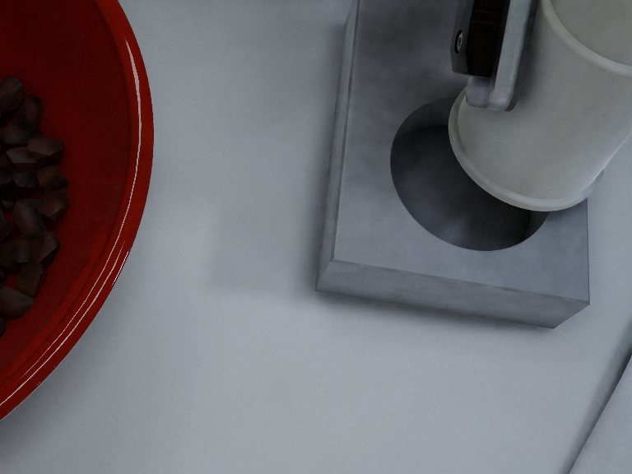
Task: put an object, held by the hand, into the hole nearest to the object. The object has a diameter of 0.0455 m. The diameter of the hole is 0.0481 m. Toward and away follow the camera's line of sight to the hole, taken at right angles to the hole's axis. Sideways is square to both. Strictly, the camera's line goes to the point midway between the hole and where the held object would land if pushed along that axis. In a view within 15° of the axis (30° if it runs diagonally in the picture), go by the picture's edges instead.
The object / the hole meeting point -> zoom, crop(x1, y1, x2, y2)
crop(262, 0, 632, 370)
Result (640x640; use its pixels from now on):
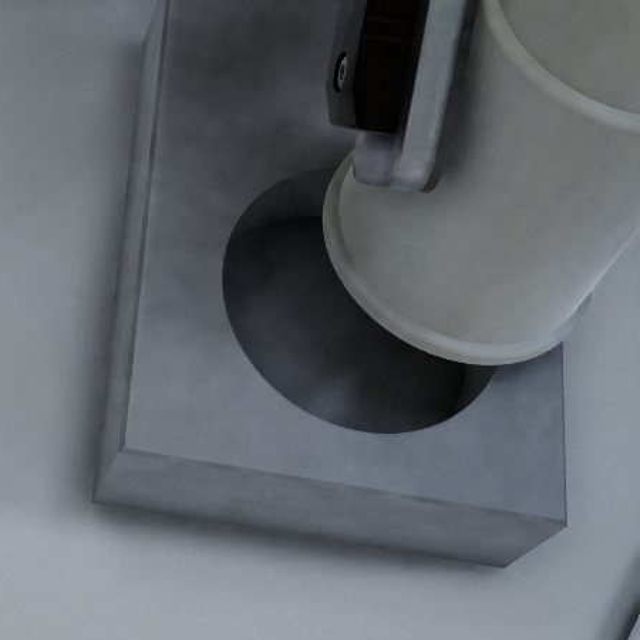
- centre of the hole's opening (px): [366, 295]
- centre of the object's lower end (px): [456, 245]
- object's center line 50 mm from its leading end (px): [604, 28]
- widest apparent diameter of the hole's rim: 298 px
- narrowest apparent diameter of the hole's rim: 249 px
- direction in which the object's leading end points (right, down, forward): [-0.19, 0.49, 0.85]
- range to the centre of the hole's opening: 24.6 cm
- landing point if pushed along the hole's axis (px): [442, 262]
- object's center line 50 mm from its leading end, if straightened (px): [606, 62]
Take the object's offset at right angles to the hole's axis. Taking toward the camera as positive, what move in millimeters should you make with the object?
14.1 mm
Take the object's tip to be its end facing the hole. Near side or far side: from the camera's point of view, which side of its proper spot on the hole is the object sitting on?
Far side
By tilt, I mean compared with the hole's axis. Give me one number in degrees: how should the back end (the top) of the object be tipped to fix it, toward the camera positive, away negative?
+6°
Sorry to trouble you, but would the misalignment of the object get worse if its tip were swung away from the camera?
No
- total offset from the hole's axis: 15.5 mm
